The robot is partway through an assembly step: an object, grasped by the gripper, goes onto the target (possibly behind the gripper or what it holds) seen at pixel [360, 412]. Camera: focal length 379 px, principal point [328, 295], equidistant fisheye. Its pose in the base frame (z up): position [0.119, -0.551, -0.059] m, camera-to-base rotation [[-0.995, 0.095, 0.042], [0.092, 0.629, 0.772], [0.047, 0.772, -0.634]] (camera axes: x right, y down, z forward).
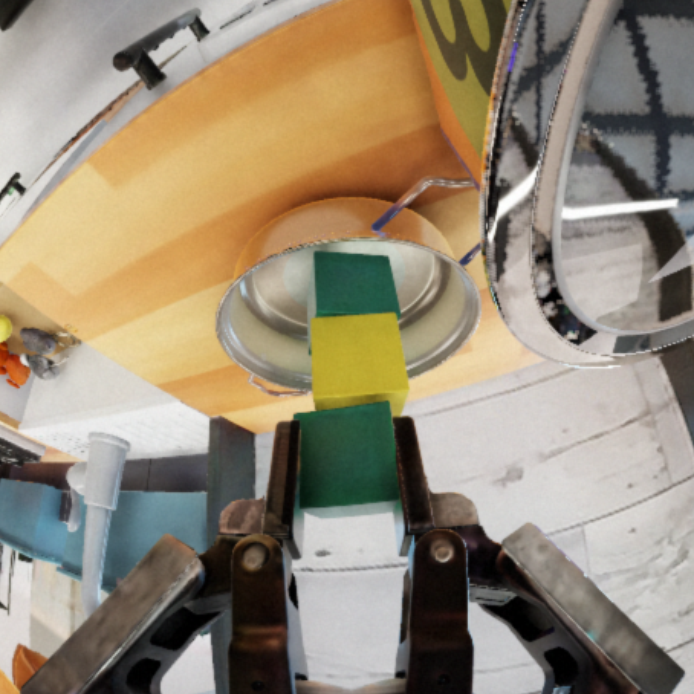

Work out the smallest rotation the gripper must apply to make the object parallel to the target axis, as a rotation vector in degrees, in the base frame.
[-1, 0, 0]
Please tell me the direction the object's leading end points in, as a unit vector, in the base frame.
[-0.01, 0.01, -1.00]
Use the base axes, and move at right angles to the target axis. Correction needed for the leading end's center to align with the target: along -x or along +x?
-x
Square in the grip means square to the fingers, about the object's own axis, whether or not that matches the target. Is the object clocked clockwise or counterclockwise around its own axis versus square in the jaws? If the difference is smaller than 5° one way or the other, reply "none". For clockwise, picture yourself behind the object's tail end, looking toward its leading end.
Counterclockwise
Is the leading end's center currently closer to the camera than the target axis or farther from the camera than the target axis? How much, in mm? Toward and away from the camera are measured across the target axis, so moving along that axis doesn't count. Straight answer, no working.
0 mm
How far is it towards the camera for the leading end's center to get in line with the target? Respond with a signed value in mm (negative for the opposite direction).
0
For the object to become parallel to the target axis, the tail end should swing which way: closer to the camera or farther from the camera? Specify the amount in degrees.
Farther, 1°
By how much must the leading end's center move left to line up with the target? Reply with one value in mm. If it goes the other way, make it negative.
-4
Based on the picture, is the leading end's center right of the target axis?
No
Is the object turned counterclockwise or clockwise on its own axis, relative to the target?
Counterclockwise
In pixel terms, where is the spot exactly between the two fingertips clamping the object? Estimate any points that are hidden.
[346, 434]
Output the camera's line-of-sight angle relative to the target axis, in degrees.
69°
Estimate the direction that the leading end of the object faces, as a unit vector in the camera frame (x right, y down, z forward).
[-0.04, -0.76, 0.64]
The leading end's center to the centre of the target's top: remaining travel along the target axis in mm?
3 mm
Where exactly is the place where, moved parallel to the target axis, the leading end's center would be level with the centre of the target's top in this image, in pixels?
[348, 414]
